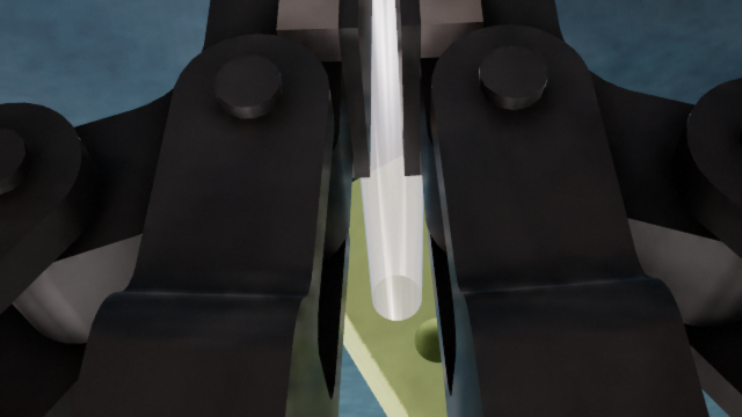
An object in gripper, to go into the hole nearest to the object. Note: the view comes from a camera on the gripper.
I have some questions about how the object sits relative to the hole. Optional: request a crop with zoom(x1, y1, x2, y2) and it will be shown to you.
zoom(320, 207, 530, 417)
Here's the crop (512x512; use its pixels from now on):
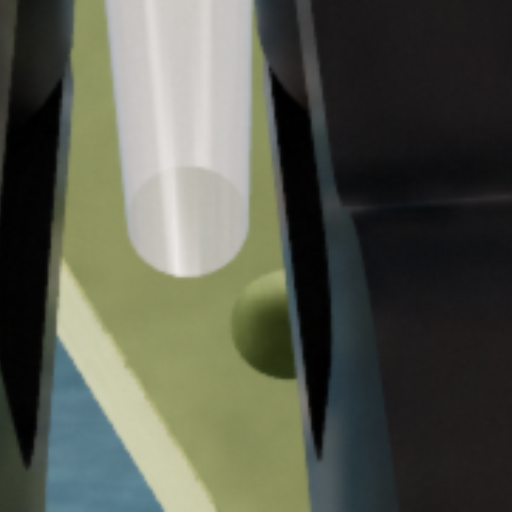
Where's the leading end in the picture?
(187, 220)
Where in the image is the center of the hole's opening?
(289, 323)
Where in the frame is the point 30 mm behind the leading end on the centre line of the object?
(181, 55)
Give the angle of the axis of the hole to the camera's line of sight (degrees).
23 degrees
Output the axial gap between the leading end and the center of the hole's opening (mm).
26.7 mm
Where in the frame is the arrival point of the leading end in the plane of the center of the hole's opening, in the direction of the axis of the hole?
(207, 335)
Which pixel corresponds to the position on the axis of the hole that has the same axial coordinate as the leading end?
(279, 207)
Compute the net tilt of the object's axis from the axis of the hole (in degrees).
3 degrees
